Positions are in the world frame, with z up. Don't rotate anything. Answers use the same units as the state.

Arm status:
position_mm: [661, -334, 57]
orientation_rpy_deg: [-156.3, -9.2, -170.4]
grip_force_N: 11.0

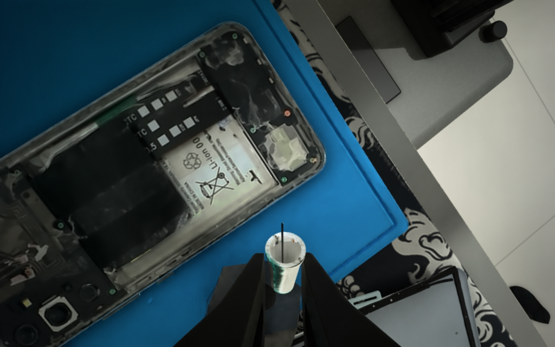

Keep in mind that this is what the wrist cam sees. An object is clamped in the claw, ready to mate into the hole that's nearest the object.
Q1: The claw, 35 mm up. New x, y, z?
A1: [661, -334, 92]
